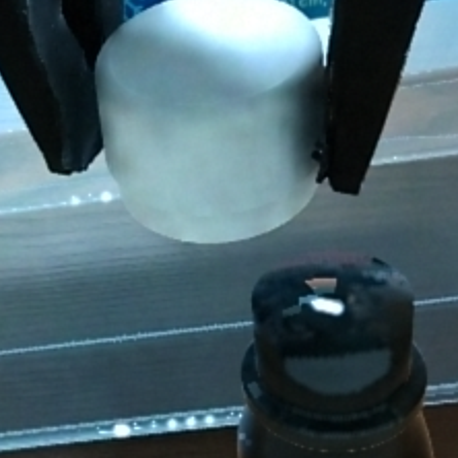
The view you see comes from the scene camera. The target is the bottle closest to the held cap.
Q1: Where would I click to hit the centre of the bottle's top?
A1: (331, 297)
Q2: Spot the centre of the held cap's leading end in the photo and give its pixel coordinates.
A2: (217, 173)
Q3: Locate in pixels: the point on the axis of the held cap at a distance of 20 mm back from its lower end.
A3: (205, 55)
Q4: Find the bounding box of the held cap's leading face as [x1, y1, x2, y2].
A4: [118, 112, 320, 244]
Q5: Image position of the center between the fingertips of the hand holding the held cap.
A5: (211, 165)
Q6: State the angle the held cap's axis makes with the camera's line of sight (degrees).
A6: 50°
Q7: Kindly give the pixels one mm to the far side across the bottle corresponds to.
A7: 4.2
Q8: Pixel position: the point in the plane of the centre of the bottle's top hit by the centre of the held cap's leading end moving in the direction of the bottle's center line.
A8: (229, 291)
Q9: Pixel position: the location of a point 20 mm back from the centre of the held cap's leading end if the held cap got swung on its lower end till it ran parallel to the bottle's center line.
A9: (205, 43)
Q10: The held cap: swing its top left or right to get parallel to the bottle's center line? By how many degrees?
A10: 0°
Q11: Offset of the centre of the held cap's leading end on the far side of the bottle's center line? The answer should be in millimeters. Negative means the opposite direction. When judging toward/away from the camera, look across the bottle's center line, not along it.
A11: 2
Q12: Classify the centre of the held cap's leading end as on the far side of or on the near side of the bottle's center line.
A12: Far side
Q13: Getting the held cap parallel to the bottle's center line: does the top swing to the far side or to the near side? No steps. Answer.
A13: Far side
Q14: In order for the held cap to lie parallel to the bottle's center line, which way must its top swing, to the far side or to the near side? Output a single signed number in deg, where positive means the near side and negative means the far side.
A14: -8
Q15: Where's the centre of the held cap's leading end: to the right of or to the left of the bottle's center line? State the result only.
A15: Left
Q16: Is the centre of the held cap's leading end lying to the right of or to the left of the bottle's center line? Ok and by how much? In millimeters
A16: Left, 15 mm
